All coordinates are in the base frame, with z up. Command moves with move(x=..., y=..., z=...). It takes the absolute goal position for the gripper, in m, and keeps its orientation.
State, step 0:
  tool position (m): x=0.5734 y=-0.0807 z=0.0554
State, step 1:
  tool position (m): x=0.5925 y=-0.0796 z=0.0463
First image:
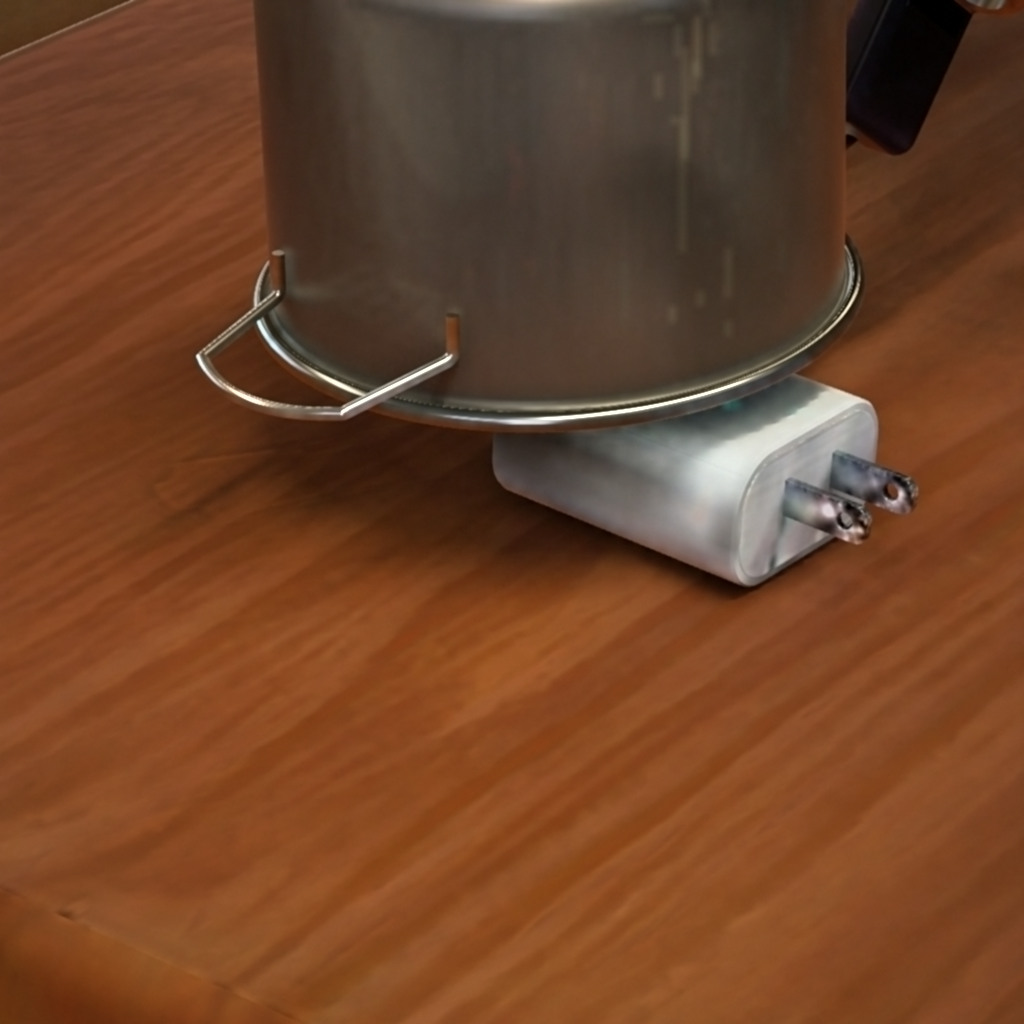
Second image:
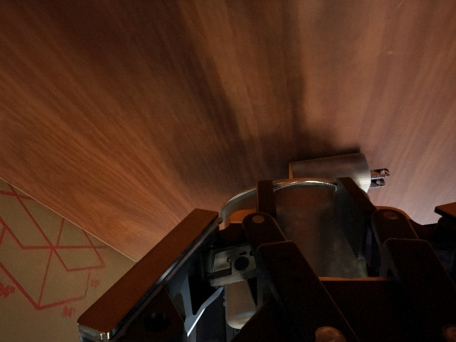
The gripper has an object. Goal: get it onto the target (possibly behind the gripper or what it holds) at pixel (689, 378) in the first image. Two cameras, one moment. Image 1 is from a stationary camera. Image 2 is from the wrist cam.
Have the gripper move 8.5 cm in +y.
move(x=0.5925, y=0.0054, z=0.0463)
